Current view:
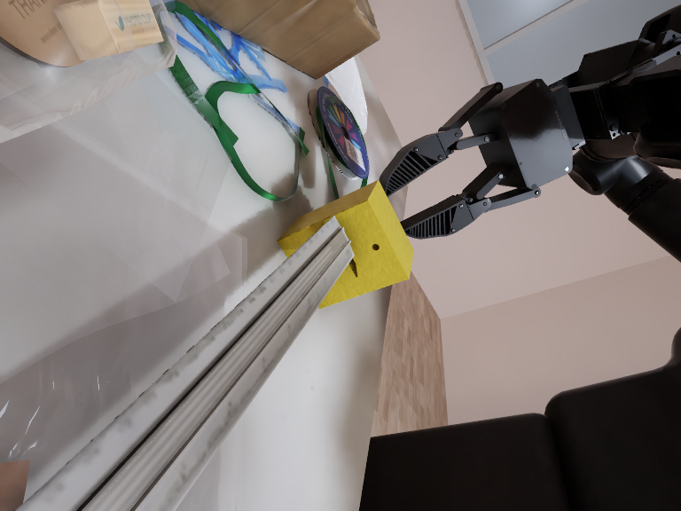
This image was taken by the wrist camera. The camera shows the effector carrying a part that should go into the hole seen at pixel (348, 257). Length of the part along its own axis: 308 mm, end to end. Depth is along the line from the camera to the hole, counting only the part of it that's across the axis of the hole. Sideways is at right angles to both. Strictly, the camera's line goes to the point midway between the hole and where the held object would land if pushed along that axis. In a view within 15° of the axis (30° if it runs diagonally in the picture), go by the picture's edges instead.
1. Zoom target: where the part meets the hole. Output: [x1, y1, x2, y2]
[210, 160, 410, 360]
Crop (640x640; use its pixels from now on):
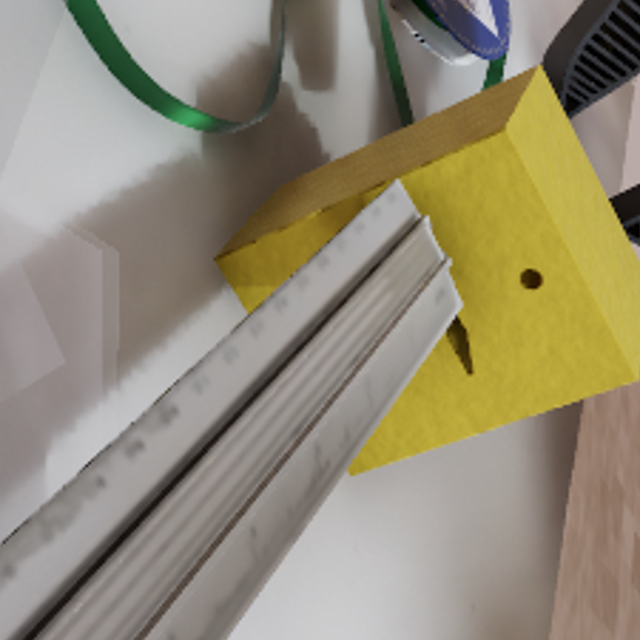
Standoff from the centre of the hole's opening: 6 mm

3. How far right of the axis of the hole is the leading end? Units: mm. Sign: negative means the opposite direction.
-10

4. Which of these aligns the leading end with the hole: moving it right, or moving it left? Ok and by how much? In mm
Right, 10 mm

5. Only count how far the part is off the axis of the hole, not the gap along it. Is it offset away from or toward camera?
Toward
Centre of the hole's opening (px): [444, 313]
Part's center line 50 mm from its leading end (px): [353, 335]

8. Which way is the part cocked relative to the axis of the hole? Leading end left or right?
Right

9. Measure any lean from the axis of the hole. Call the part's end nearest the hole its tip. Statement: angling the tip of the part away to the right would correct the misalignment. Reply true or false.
false

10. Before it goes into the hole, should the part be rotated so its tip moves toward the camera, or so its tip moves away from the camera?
It should be rotated so its tip moves toward the camera.
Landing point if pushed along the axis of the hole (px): [439, 231]
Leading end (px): [433, 241]
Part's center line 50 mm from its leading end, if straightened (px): [370, 353]
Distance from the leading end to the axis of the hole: 20 mm
